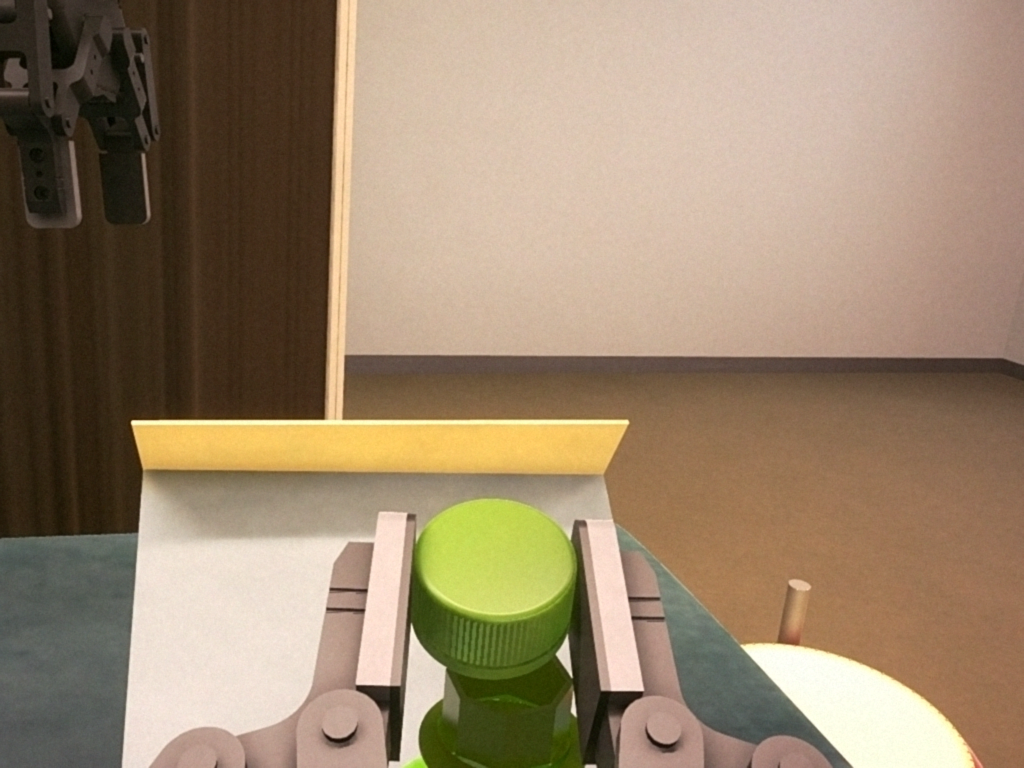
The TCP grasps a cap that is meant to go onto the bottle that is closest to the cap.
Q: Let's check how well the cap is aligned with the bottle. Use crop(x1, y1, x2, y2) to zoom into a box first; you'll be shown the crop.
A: crop(330, 480, 600, 750)
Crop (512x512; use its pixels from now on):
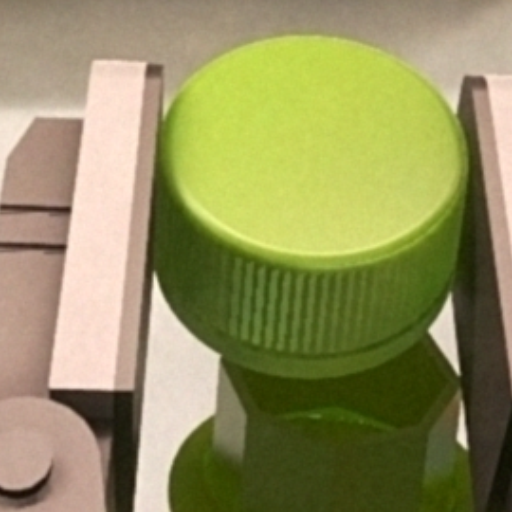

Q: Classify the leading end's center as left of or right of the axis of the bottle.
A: left

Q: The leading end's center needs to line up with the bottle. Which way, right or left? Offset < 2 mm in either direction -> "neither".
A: right

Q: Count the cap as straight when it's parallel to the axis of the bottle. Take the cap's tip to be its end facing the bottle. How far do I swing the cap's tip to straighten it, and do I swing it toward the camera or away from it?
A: 21°, toward the camera

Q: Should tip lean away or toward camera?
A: toward
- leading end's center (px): (304, 248)
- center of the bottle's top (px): (341, 370)
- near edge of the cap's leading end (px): (289, 378)
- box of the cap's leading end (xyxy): [153, 135, 455, 378]
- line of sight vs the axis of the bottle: 56°
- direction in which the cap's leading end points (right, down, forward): [-0.08, 0.80, 0.60]
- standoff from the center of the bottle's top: 13 mm
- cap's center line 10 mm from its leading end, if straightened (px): (312, 158)
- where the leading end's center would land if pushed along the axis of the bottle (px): (294, 363)
